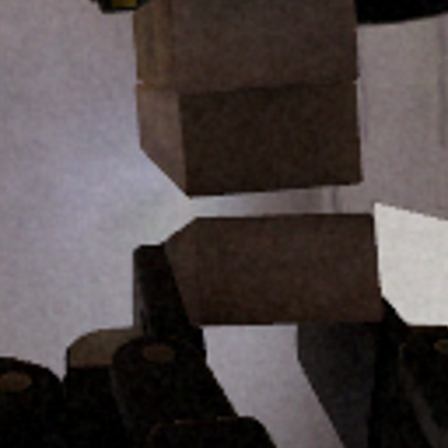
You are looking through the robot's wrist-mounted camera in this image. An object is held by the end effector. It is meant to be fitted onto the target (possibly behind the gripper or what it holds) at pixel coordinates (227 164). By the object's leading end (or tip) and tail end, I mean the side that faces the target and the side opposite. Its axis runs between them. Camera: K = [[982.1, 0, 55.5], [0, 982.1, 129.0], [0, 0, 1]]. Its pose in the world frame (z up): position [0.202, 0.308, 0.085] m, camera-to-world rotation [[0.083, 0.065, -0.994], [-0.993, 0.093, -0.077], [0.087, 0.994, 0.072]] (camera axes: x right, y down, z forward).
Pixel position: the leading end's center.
[232, 238]

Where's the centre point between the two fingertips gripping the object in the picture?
[233, 298]

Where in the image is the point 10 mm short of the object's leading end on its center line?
[236, 297]

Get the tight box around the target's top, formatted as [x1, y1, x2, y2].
[137, 139, 368, 201]

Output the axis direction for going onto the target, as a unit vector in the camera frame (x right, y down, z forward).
[-0.09, -0.99, -0.07]

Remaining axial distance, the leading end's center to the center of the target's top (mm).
12.2 mm

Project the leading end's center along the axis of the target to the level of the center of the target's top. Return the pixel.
[226, 168]

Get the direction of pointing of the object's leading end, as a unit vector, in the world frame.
[-0.26, -0.08, -0.96]

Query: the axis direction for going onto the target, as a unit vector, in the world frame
[0.00, 0.00, -1.00]

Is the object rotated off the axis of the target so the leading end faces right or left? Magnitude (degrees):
right, 1 deg

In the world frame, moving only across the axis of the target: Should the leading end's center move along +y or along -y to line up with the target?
-y

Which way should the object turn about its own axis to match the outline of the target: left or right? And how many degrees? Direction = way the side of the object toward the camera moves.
left, 1 deg

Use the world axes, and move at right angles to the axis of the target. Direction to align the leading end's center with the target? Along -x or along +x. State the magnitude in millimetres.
Hard to tell from this view: somewhere between 14.0 mm -x and 4.0 mm -x. I'd look again from closer, or from another side.

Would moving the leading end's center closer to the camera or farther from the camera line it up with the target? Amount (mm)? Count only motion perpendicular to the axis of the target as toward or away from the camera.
Hard to tell from this view: probably between 11.0 mm closer and 10.0 mm farther. I'd look again from closer, or from another side.

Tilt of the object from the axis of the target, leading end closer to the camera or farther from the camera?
farther

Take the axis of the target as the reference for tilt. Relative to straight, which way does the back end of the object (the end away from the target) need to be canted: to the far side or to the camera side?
Far side
